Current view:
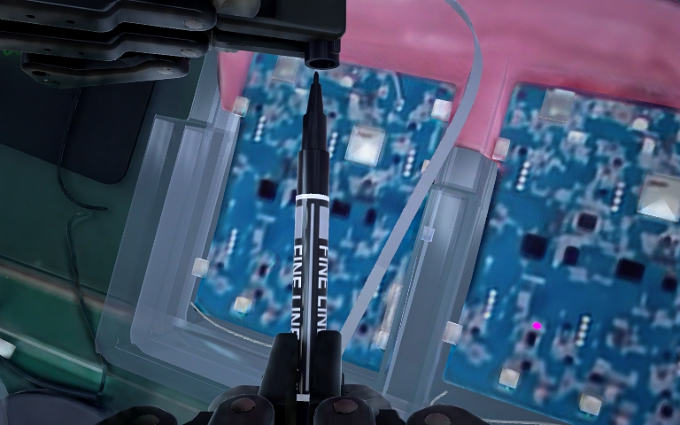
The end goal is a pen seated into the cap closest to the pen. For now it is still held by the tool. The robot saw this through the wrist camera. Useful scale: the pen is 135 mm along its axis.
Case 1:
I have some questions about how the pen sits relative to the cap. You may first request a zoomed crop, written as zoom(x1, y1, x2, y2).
zoom(260, 30, 390, 160)
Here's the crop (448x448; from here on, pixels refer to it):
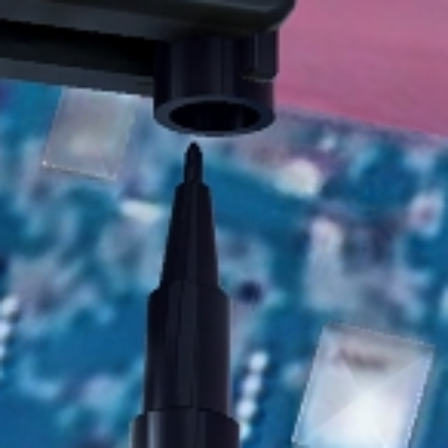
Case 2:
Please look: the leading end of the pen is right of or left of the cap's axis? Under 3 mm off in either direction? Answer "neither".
neither
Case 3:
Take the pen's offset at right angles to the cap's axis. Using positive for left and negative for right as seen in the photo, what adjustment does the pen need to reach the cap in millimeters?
-2 mm
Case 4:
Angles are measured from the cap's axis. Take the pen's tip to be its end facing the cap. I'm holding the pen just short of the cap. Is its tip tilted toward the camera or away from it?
Away from the camera.
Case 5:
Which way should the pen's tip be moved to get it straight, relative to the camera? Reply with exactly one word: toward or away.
toward
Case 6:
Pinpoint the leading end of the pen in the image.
[194, 142]
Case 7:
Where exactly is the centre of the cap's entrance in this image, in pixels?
[214, 115]
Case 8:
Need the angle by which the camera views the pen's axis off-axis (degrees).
65 deg
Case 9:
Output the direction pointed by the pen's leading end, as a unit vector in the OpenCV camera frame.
[0.02, -0.98, 0.19]
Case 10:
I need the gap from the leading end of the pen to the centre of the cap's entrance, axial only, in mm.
3 mm
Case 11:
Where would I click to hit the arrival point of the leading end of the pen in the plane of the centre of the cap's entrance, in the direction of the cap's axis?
[195, 114]
